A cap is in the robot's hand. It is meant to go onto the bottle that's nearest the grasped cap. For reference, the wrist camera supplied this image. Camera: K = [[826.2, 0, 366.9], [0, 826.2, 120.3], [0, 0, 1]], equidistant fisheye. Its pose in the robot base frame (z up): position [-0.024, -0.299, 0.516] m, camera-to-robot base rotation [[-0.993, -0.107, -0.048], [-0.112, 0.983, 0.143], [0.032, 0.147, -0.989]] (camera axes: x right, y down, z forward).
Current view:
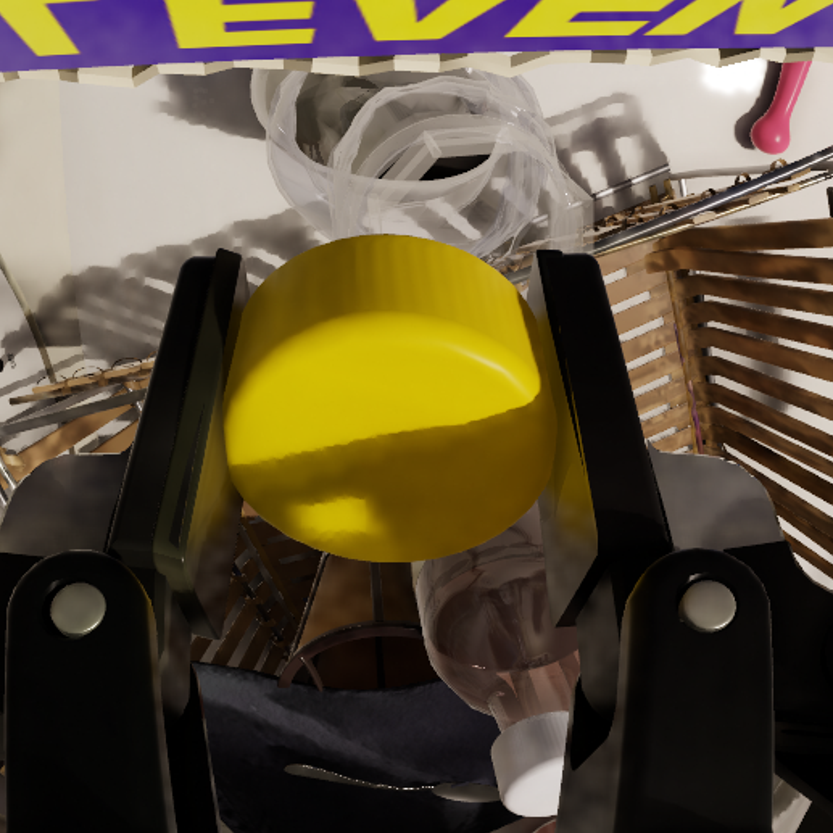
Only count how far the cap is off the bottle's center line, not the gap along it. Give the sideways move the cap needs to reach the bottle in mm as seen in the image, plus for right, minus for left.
+15 mm
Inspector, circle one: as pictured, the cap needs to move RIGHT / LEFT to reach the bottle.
Right
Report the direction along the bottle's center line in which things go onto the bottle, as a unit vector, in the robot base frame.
[0.00, 0.00, -1.00]
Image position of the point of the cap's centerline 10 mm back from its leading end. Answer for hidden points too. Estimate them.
(389, 424)
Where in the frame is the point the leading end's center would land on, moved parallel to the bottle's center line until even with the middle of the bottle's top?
(384, 327)
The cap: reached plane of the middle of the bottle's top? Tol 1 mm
No
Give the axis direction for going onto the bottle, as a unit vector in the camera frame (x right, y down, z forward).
[-0.03, -0.15, 0.99]
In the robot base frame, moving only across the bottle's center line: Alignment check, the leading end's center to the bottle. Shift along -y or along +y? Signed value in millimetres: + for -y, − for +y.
11
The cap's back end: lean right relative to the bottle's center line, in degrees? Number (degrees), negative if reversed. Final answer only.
-7.3
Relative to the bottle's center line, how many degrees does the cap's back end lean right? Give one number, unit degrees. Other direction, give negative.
-7.3
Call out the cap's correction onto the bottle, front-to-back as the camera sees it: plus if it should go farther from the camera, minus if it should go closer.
-5 mm
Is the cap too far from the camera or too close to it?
Too far from the camera, by 5 mm.
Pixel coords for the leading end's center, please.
(389, 365)
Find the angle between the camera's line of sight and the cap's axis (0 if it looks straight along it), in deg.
39.4
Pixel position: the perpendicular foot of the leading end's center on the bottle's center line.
(502, 284)
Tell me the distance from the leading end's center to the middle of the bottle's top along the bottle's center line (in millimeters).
11
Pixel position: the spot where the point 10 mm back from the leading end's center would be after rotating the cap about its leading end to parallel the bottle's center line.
(395, 406)
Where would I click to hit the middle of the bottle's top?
(485, 254)
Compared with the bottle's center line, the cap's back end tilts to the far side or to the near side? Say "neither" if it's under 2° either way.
Far side
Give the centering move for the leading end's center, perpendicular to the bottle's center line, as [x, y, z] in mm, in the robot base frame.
[-11.4, -11.0, 0.0]
